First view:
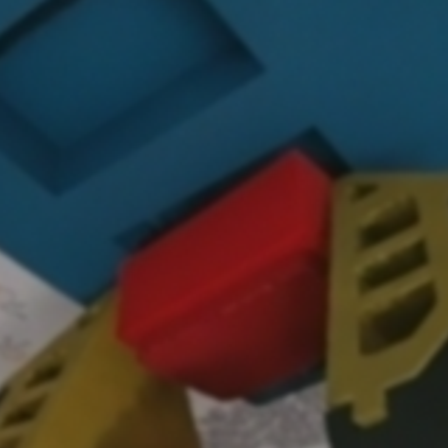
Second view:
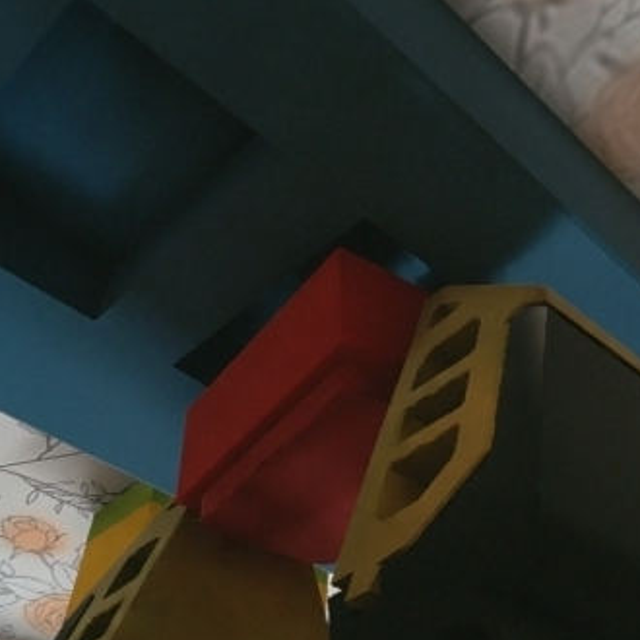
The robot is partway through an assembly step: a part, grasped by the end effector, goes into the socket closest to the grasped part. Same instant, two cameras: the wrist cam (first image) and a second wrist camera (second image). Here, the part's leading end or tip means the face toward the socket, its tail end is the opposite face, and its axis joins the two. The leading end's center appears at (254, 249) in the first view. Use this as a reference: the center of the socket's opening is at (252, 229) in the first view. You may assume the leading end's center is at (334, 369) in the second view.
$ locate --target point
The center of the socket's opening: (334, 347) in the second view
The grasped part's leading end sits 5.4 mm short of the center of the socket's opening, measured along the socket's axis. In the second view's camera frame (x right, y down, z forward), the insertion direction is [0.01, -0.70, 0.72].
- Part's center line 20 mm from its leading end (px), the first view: (259, 329)

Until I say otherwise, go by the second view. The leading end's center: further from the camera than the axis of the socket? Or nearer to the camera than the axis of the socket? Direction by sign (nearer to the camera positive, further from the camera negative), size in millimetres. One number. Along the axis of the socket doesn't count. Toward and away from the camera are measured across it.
0.3
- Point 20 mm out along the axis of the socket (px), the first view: (265, 305)
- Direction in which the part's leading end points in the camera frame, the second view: [-0.07, -0.70, 0.71]

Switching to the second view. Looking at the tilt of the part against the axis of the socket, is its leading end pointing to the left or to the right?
Left
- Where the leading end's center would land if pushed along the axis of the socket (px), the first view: (250, 230)

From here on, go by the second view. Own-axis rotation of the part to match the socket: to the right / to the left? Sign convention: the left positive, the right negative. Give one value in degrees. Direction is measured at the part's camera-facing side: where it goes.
-8

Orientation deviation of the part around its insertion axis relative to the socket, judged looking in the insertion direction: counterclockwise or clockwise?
counterclockwise
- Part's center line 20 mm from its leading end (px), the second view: (337, 467)
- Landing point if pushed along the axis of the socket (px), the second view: (336, 346)
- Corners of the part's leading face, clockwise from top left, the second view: (339, 245), (494, 325), (331, 464), (185, 410)

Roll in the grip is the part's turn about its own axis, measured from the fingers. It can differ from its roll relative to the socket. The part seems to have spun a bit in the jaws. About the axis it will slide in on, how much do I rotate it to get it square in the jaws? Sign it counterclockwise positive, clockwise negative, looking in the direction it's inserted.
-8°

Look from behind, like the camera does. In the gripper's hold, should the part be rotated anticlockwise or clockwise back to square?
It should be rotated clockwise by 8 degrees.

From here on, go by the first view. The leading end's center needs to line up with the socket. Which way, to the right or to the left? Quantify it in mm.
Right, 0.4 mm

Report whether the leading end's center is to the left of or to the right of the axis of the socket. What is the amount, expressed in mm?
Left, 0.4 mm
